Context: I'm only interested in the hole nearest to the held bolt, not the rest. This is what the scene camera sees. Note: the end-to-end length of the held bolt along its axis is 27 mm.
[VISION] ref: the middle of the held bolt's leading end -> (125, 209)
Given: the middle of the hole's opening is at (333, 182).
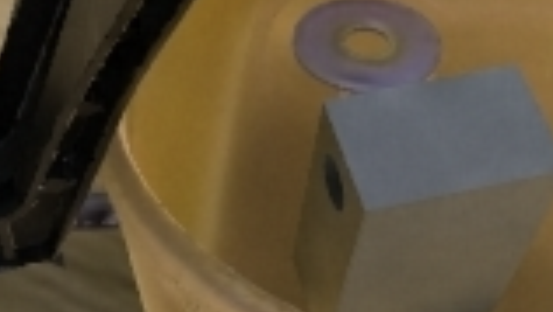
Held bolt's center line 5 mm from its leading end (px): (91, 211)
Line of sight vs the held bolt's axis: 76°
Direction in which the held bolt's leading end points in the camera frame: [0.95, -0.01, 0.30]
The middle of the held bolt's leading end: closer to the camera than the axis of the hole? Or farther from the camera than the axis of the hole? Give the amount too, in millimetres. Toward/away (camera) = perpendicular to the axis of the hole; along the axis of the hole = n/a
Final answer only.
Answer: Farther, 3.8 mm
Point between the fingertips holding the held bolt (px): (2, 218)
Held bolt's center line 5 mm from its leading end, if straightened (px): (90, 216)
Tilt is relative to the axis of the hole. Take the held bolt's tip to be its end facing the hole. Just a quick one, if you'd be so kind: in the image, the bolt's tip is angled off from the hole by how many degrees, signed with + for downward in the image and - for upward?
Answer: +8°
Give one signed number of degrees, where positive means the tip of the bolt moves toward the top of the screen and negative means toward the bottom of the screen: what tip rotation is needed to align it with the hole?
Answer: 8
